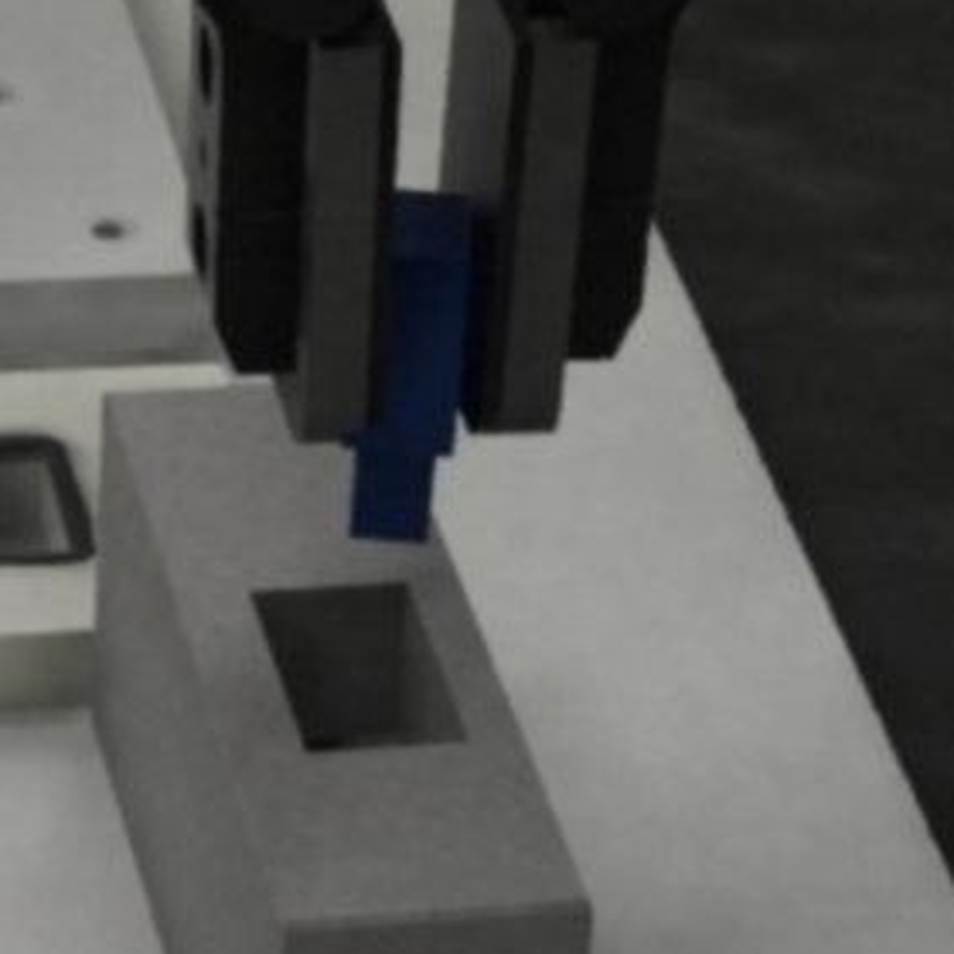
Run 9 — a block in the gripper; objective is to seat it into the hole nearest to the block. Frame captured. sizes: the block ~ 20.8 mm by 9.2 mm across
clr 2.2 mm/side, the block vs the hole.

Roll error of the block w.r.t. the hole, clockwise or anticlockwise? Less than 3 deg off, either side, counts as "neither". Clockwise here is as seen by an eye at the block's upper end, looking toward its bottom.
clockwise
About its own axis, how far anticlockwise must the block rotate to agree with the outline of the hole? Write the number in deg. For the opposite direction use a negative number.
13
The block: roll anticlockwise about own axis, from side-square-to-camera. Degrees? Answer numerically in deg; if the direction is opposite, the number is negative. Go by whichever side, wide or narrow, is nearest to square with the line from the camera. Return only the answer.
1
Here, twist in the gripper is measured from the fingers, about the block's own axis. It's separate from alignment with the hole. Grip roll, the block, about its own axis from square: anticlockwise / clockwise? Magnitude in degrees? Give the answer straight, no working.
clockwise, 12 deg
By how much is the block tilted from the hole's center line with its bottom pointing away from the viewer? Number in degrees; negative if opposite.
6
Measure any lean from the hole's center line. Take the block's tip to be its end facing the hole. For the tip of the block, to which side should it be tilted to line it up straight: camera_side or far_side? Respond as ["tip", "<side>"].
["tip", "camera_side"]
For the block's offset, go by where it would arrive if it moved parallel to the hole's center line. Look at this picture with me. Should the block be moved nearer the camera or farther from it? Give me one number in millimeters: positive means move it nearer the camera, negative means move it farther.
+10 mm
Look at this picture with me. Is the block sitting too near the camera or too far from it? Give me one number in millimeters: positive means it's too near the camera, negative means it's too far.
-10 mm
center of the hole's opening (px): (357, 665)
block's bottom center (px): (391, 476)
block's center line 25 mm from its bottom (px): (416, 228)
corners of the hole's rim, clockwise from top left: (248, 591), (407, 581), (469, 741), (306, 752)
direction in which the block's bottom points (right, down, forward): [-0.10, 0.76, 0.64]
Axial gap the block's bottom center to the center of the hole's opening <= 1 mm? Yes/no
no
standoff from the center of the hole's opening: 12 mm
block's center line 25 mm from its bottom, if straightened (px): (408, 210)
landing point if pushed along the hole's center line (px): (384, 603)
